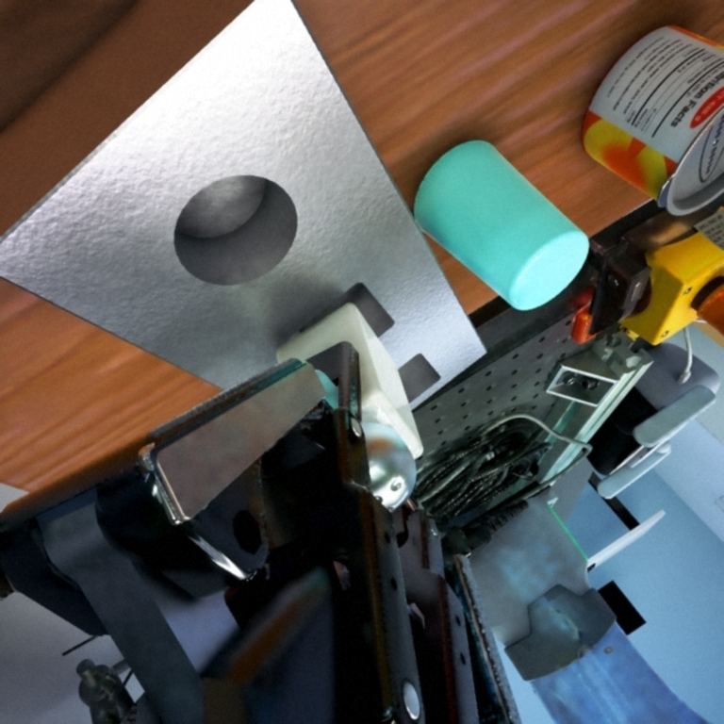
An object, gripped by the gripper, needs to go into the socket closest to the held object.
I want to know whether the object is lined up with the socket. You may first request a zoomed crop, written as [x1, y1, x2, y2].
[100, 180, 510, 590]
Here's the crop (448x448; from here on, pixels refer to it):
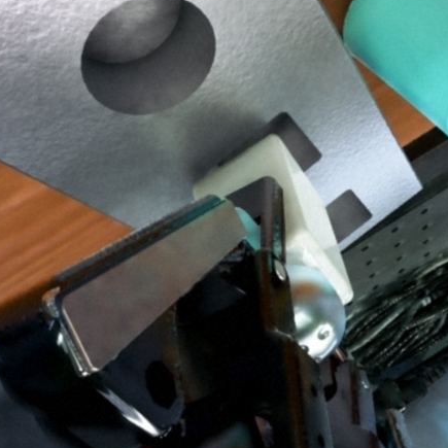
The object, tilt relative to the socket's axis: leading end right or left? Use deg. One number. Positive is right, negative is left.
7.5
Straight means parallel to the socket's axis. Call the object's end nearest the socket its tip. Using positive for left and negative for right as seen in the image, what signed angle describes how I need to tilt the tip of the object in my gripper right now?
7.5°
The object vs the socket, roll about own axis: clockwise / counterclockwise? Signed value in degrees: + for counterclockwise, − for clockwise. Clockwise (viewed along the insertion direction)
-4.4
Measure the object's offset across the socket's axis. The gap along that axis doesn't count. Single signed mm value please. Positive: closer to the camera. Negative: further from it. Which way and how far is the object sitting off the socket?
2.9
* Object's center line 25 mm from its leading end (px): [269, 230]
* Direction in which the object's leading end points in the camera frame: [-0.17, -0.46, 0.87]
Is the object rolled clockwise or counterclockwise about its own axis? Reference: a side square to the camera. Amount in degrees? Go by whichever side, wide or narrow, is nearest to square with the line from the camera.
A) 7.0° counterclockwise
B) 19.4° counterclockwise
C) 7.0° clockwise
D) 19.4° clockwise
B
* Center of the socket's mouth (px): [266, 166]
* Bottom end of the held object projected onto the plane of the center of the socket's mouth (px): [246, 174]
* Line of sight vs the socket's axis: 53.2°
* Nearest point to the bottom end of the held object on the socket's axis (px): [280, 186]
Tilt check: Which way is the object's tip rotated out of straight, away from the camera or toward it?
The tip is rotated 28.3° away from the camera.
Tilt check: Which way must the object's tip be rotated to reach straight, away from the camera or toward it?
The tip must be rotated 28.3° toward the camera.
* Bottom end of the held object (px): [259, 194]
